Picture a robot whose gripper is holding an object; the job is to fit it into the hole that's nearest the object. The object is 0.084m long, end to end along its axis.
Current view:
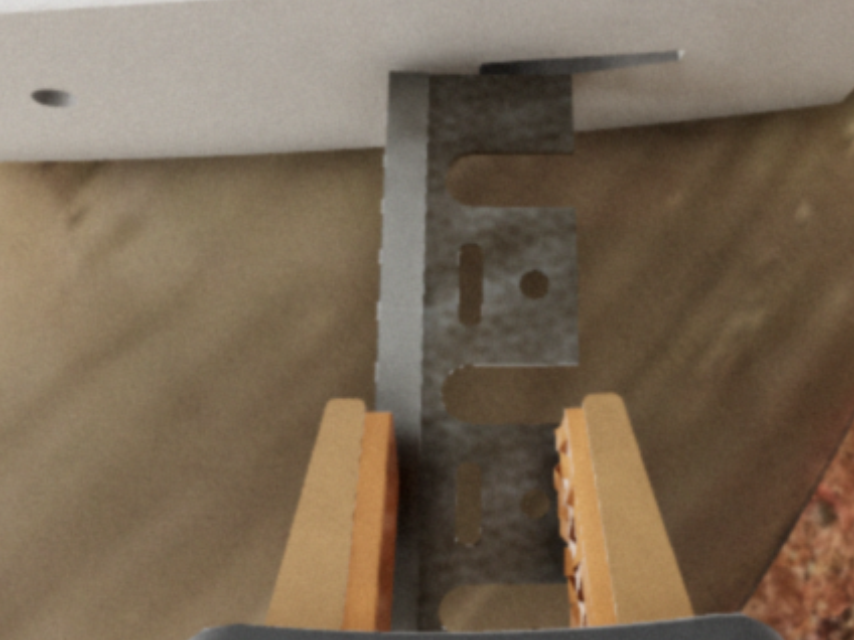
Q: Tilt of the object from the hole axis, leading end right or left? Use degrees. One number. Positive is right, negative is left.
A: 5
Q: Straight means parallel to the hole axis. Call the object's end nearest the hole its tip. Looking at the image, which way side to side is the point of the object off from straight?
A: Right
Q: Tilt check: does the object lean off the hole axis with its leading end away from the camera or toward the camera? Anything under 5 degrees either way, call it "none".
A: none
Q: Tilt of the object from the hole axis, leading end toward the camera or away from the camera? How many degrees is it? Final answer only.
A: 1 degree away
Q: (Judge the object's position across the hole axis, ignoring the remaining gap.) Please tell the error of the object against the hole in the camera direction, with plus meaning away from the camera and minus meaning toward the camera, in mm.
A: -7.0 mm
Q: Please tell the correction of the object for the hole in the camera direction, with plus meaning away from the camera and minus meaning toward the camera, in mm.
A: +7.0 mm
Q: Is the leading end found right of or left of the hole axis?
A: Left
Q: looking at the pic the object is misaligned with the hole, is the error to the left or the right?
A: to the left
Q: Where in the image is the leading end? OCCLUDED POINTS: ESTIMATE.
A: [479, 76]
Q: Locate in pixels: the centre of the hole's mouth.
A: [581, 65]
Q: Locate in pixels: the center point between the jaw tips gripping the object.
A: [475, 445]
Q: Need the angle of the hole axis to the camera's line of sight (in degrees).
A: 69
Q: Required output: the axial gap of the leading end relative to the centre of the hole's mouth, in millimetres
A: 2.6
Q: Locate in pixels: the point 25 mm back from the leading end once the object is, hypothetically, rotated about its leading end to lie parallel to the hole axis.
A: [496, 258]
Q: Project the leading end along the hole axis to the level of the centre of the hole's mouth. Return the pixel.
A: [478, 58]
